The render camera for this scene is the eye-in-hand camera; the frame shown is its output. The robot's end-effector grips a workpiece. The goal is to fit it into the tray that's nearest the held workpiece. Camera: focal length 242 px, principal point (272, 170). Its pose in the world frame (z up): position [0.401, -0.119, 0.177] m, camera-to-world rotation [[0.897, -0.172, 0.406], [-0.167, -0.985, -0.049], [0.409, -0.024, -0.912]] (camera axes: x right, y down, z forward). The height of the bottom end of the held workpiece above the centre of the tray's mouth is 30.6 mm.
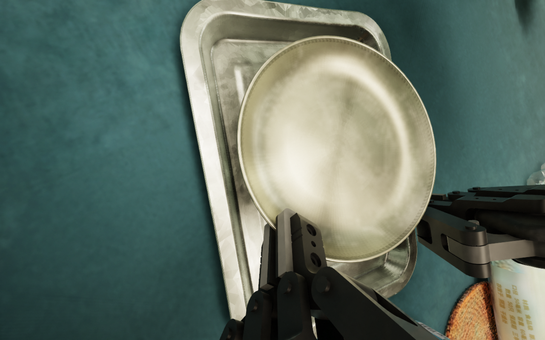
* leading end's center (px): (337, 149)
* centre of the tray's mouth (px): (323, 167)
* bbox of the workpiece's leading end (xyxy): [261, 74, 399, 228]
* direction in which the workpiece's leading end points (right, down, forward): [-0.30, 0.11, 0.95]
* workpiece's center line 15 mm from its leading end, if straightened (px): (353, 146)
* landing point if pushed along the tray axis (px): (311, 153)
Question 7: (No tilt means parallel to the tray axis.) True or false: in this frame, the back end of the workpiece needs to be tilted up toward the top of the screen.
False
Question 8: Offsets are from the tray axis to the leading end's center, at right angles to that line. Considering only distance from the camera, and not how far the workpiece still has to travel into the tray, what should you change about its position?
Move it farther from the camera
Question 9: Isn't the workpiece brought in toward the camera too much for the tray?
Yes
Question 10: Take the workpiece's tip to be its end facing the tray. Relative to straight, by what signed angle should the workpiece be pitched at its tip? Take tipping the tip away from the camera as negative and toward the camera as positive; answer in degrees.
+6°
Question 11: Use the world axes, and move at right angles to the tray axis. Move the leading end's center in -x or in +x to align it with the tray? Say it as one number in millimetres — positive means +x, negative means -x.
9.4
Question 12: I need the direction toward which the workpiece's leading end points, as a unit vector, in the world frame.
[0.10, -0.10, -0.99]
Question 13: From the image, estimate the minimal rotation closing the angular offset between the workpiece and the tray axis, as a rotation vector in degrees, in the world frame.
[6, 6, 0]
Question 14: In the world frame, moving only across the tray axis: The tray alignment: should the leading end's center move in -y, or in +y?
-y
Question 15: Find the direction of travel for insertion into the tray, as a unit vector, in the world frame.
[0.00, 0.00, -1.00]
